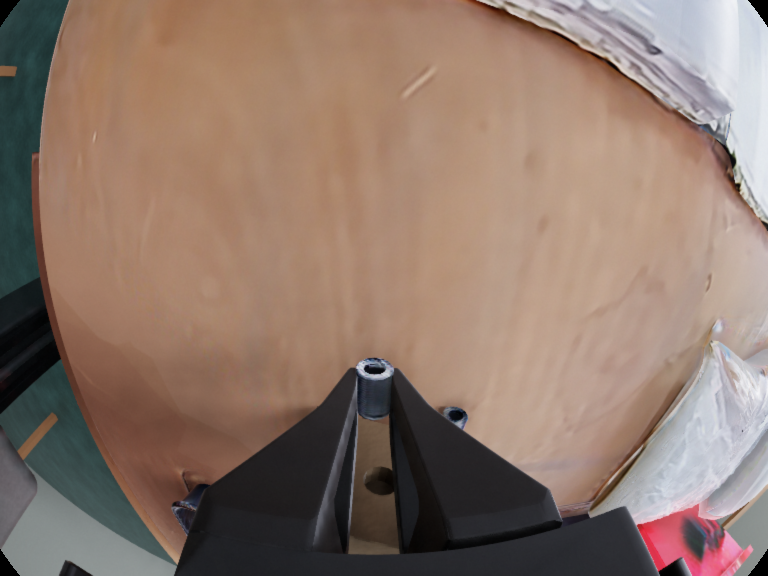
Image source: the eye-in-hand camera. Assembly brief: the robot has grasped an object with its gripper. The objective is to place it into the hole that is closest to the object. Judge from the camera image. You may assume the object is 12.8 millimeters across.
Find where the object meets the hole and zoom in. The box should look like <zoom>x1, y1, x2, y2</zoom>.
<zoom>270, 340, 460, 530</zoom>
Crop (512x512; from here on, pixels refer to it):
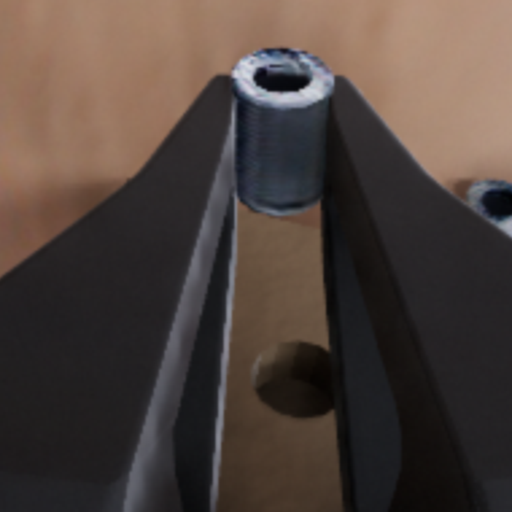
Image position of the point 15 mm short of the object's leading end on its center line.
(281, 97)
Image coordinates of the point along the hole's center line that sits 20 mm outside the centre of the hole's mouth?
(320, 299)
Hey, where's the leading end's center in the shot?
(279, 185)
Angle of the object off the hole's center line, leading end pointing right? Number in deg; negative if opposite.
+6
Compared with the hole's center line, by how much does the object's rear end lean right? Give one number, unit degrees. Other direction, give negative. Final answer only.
-6
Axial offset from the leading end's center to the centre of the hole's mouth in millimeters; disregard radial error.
32.1 mm
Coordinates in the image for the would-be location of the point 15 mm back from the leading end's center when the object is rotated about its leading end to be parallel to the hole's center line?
(294, 98)
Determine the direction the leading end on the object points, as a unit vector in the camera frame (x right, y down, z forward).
[-0.03, 0.93, 0.36]
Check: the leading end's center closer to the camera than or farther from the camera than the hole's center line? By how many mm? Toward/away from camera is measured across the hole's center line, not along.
Farther, 8.2 mm
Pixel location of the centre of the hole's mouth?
(299, 378)
